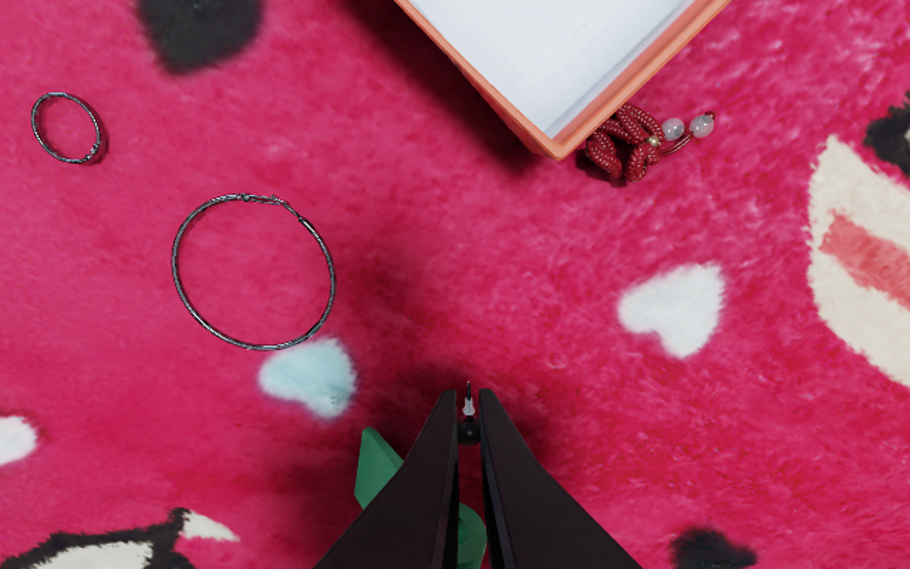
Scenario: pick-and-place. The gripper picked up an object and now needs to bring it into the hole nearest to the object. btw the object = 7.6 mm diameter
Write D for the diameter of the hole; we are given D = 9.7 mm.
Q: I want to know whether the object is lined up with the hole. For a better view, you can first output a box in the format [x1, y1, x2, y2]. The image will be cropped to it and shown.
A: [280, 289, 560, 569]
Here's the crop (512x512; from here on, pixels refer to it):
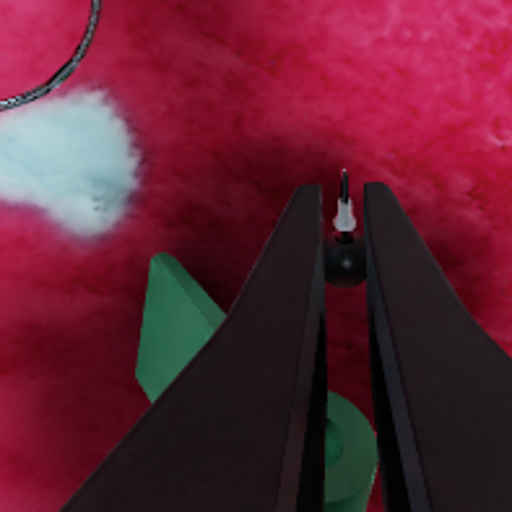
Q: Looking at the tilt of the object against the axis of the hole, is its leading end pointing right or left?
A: right
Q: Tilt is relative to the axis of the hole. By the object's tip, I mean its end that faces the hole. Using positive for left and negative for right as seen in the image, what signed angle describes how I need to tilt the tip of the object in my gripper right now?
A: 10°
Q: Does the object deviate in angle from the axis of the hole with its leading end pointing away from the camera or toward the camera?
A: away
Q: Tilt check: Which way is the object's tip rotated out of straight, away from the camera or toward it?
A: The tip is rotated 5° away from the camera.
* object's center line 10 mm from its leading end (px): [344, 220]
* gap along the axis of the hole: 28.1 mm
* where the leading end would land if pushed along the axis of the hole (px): [309, 437]
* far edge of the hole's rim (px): [317, 413]
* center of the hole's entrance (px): [312, 439]
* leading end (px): [344, 281]
